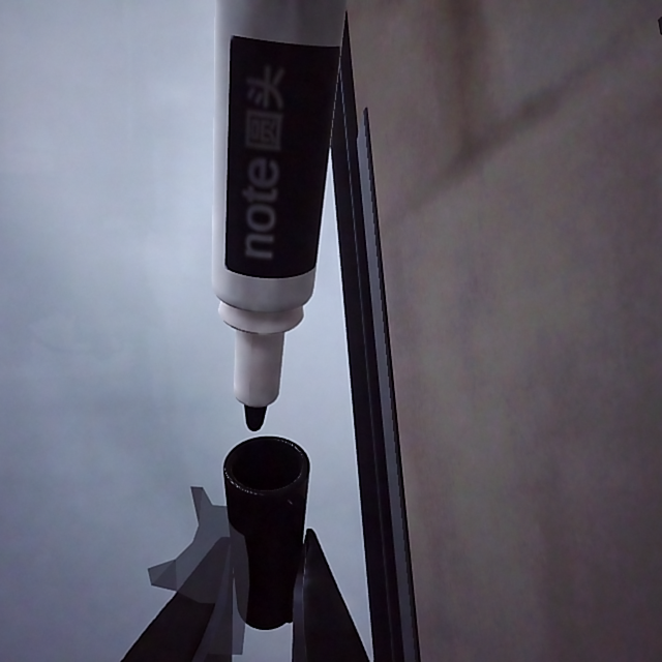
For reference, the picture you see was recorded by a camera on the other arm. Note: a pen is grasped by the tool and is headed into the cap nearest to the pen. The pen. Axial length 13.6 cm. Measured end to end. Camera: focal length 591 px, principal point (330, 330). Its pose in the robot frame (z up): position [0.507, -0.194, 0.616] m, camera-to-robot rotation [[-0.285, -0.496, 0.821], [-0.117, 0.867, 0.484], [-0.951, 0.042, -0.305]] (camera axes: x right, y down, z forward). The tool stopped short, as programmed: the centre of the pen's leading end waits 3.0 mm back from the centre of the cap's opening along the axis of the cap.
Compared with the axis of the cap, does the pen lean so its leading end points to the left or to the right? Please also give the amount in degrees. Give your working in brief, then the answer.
Leading end at (254, 430)
50 mm back along its center line: (273, 125)
If it were straight, that would be at (252, 123)
The difference has a component of 20.9 px to the right
At about 7.9 px/mm, that's 20.9 / 7.9 = 2.6 mm
Its rear end leans asin(2.6 / 50) = 3° that way, so its leading end points to the left
=> 3° left

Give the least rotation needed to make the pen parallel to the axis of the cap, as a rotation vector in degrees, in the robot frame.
[-3, 0, 1]

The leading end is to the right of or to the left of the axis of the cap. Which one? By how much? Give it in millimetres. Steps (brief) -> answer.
Leading end at (254, 430), cap at (267, 463)
Gap along the axis ≈ 3.0 mm
Pushed straight in, it lands at (254, 443)
Its miss has a component of 12.8 px to the left
Scale that way ≈ 5.97 px/mm
Offset = 12.8 / 5.97 = 2.1 mm
=> 2.1 mm left

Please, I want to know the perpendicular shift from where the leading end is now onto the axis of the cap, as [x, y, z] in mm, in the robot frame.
[-5.2, -0.1, -1.2]

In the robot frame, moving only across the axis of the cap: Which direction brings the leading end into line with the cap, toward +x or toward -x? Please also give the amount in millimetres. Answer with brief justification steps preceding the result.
Move to the right ≈ 2.1 mm, along [-0.19, -0.06, -0.98]
Move further from the camera ≈ -4.9 mm, along [0.98, -0.01, -0.19]
x: 2.1 × -0.19 + -4.9 × 0.98 = -5.2 mm
=> 5.2 mm -x

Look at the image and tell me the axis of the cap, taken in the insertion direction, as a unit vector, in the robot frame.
[0.00, 1.00, -0.06]

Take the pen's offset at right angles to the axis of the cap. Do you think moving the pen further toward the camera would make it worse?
No

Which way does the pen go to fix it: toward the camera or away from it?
Toward the camera, 4.9 mm.

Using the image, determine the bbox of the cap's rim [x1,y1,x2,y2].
[231, 440, 302, 489]

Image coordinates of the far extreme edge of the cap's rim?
(266, 439)

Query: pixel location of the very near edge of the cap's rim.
(267, 489)

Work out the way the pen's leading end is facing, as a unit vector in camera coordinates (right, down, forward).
[-0.11, 0.86, 0.50]
